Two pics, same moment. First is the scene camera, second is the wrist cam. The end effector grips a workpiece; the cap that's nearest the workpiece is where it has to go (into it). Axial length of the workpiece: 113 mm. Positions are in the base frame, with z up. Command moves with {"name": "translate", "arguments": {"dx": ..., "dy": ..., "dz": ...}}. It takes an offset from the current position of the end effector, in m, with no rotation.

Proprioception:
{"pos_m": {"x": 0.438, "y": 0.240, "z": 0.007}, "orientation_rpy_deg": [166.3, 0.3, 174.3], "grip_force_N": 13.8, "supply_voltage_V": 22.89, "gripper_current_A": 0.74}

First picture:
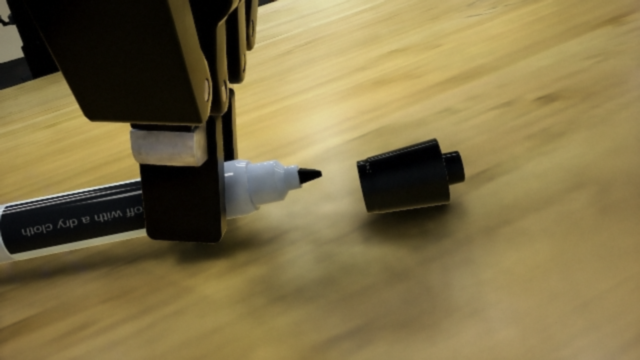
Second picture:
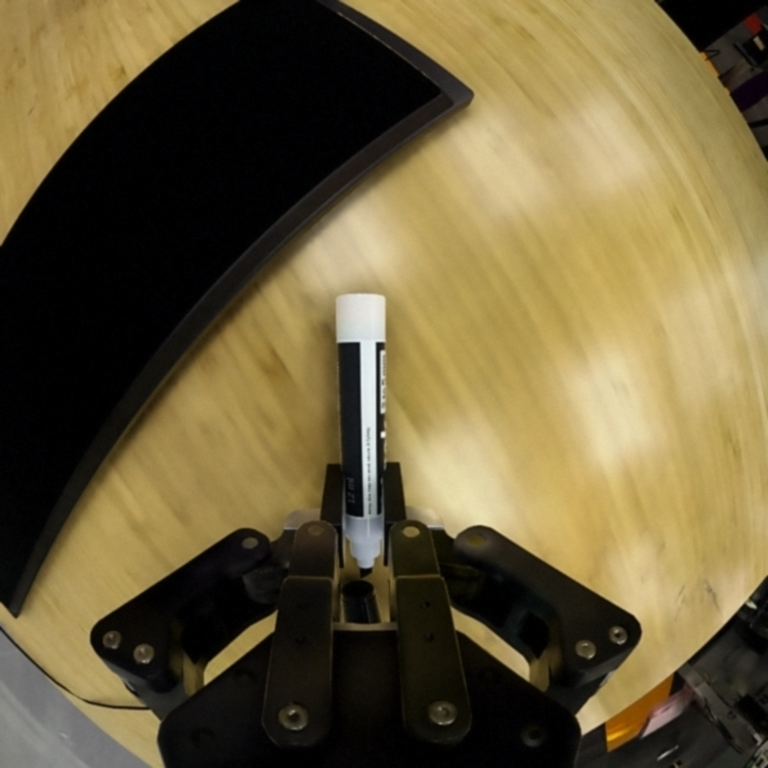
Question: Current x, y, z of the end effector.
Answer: {"x": 0.438, "y": 0.240, "z": 0.007}
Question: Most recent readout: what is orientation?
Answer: [166.3, 0.3, 174.3]
